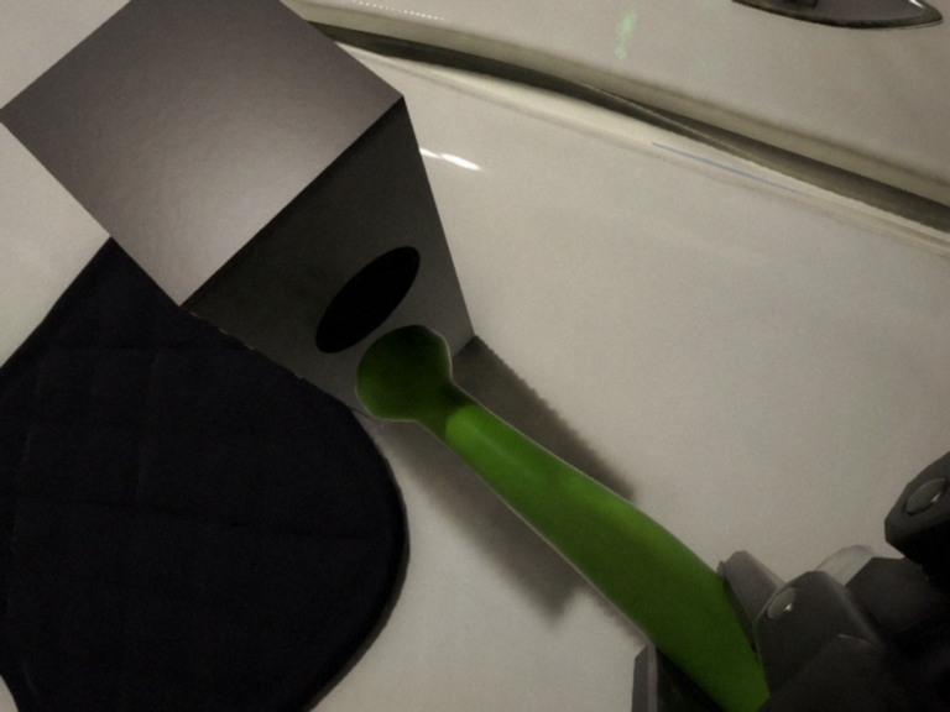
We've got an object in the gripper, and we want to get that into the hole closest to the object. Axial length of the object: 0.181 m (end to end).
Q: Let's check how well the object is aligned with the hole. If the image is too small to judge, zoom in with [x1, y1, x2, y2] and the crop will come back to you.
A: [210, 240, 670, 700]
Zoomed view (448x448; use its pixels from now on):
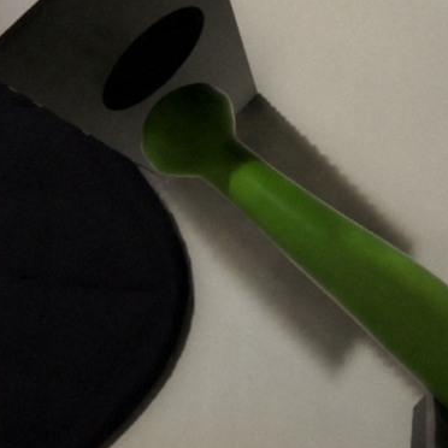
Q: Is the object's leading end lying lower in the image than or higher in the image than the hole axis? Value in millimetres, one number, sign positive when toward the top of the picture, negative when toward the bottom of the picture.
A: -6.0
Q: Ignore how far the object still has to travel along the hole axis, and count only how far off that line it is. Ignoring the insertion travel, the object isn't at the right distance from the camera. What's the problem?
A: It's too far from the camera.
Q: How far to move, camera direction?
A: 8.3 mm toward the camera.
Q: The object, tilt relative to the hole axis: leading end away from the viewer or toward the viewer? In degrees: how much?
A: 3° toward
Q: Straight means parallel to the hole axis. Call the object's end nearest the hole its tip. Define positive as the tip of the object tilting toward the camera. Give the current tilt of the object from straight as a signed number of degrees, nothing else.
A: 3
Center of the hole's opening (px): (155, 59)
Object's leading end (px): (158, 102)
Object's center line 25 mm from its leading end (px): (246, 184)
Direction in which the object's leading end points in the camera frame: [-0.73, -0.65, 0.19]
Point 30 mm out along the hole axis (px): (268, 162)
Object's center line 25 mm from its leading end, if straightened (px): (245, 184)
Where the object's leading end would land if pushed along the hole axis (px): (148, 93)
